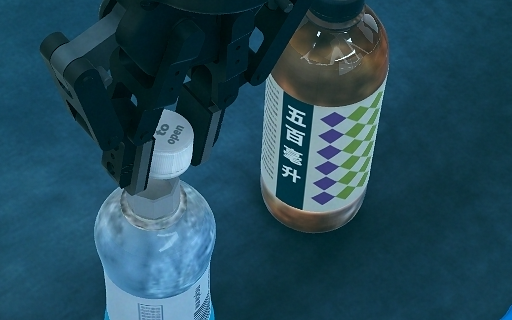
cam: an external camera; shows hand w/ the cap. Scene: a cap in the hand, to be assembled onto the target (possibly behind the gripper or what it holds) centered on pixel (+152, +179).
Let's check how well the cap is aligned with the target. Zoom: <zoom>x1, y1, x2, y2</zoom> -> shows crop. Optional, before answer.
<zoom>120, 90, 240, 210</zoom>
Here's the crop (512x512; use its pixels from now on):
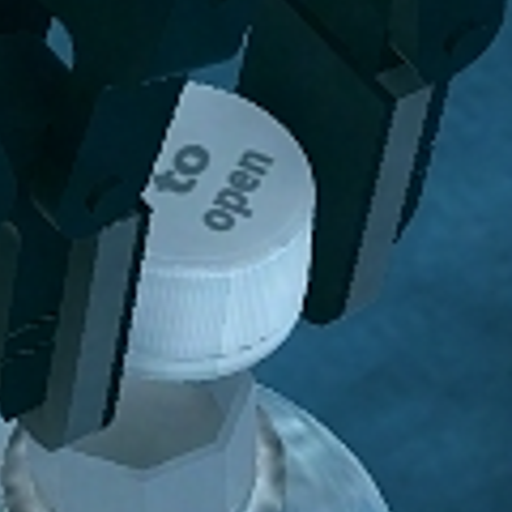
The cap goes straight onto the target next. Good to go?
Not yet. Tilt the cap's top 9° left and 8° to the near side, pivoting on its bottom. Shift the cap 3 mm left and 4 mm to the near side. Then push it straight on.
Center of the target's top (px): (138, 383)
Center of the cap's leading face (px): (162, 278)
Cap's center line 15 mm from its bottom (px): (179, 182)
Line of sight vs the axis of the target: 35°
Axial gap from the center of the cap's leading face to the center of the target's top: 15 mm
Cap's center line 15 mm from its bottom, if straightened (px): (158, 196)
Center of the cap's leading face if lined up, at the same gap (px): (135, 306)
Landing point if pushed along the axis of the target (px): (165, 355)
